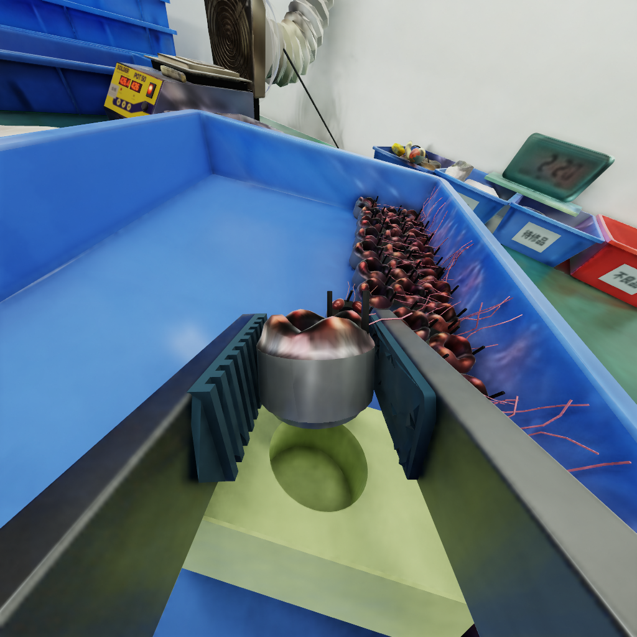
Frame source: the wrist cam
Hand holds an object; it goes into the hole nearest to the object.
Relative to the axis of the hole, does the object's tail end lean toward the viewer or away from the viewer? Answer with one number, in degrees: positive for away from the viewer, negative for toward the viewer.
6.3
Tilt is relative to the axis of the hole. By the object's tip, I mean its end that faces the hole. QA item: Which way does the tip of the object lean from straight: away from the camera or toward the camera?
The tip leans 6.3° toward the camera.
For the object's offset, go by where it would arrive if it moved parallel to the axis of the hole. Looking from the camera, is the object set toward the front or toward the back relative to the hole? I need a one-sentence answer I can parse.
It is set toward the front.
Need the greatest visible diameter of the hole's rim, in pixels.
108 px
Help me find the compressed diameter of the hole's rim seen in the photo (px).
88 px
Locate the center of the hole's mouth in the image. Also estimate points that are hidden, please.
x=319, y=451
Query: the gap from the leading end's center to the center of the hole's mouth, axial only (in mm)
25.0 mm
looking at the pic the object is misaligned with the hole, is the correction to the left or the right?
to the right
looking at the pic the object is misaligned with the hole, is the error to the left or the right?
to the left
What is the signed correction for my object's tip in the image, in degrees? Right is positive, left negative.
-16.9°
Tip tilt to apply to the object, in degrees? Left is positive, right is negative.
+16.9°
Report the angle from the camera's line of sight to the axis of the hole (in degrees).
41.2°
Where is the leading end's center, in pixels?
x=316, y=398
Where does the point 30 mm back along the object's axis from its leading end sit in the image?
x=315, y=306
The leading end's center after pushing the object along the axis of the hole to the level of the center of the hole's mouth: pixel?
x=299, y=453
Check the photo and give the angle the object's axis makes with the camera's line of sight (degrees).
60.6°
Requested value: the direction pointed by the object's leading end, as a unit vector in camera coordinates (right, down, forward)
[0.01, 0.99, 0.14]
